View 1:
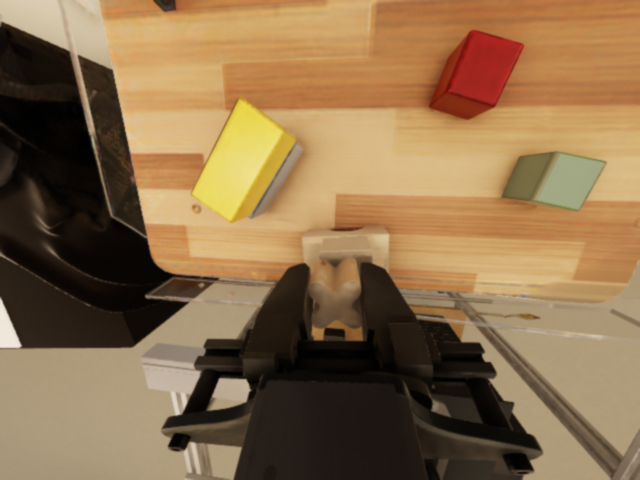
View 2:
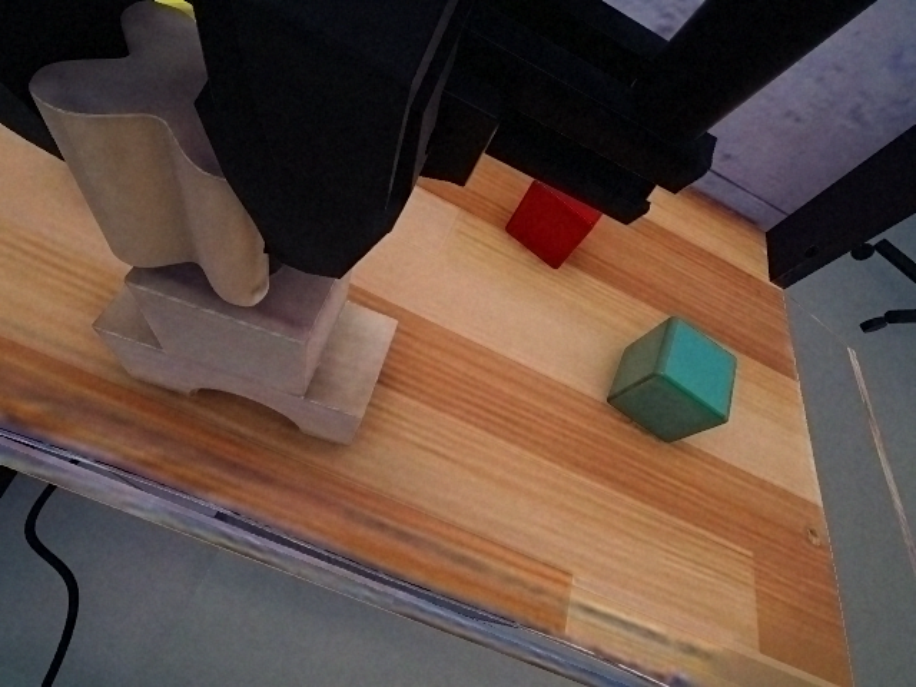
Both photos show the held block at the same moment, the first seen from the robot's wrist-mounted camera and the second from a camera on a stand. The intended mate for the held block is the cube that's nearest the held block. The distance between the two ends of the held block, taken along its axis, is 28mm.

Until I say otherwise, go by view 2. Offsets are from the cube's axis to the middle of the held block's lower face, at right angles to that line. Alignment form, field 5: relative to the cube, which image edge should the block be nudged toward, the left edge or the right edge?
Right edge
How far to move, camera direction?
2.1 mm toward the camera.
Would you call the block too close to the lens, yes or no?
No
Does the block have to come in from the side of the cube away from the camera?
Yes
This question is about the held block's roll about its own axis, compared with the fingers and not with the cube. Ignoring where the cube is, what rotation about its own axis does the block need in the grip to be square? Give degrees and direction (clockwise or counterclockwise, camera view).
2° clockwise
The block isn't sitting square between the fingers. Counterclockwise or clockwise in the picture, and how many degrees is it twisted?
Counterclockwise, 2°
